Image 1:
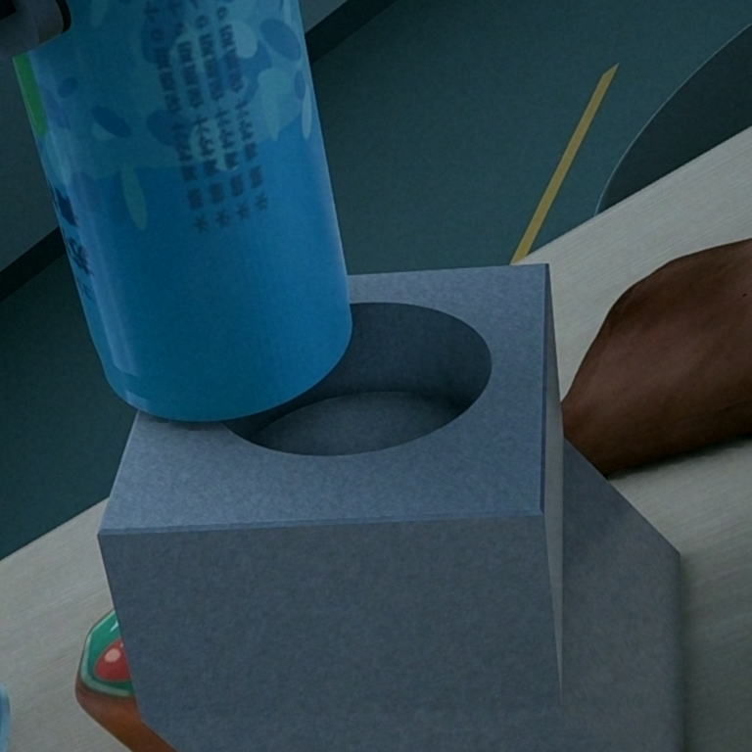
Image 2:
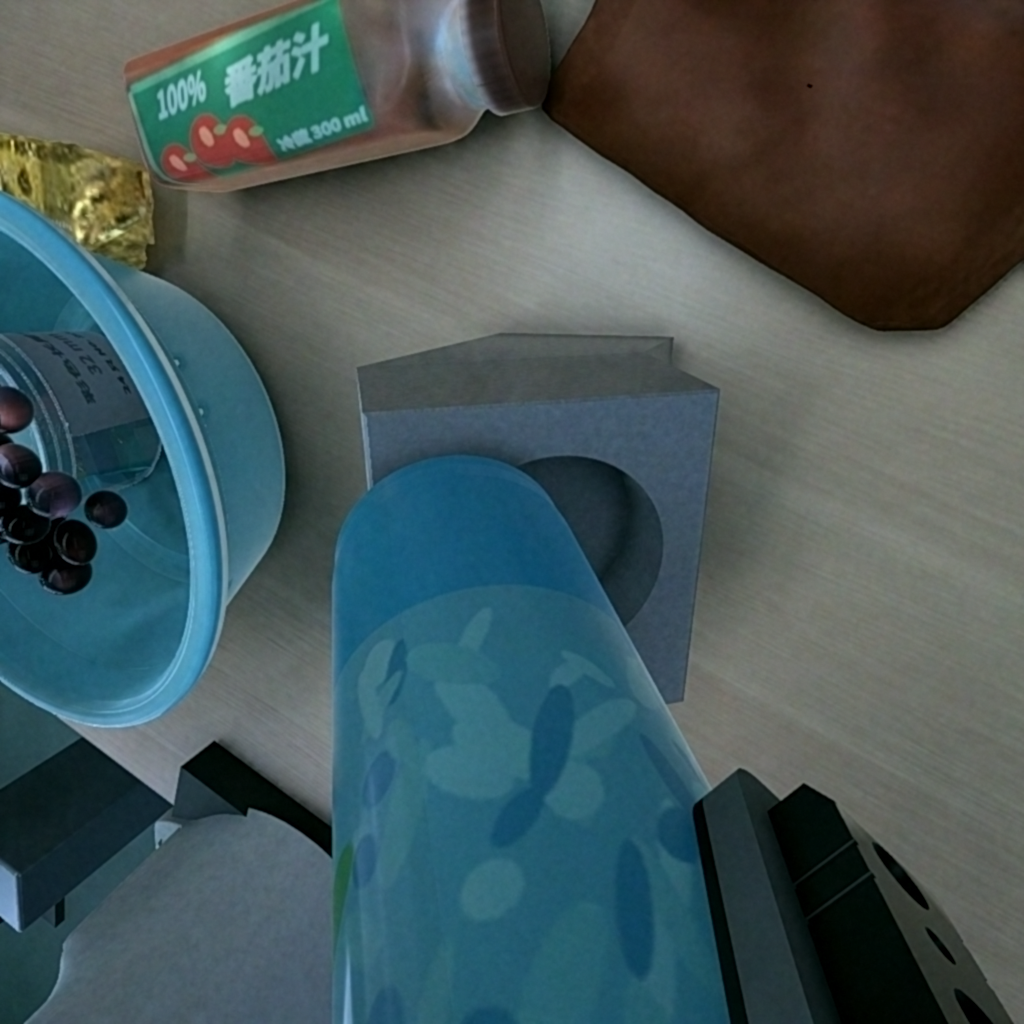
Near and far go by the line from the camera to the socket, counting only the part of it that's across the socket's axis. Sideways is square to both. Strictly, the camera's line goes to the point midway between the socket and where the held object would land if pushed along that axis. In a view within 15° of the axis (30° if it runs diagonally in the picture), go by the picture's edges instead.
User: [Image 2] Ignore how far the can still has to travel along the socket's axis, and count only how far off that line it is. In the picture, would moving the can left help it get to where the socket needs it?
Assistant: No

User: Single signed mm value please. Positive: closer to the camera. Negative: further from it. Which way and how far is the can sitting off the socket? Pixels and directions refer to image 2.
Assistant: 17

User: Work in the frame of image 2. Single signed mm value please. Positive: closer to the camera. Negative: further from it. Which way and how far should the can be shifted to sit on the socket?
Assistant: -17

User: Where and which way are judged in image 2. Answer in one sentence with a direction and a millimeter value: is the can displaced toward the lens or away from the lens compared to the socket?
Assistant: It is displaced 17 mm toward the lens.

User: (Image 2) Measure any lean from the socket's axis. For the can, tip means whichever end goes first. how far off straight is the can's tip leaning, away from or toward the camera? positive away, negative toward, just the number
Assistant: -6°

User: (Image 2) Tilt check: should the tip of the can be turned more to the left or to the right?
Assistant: left
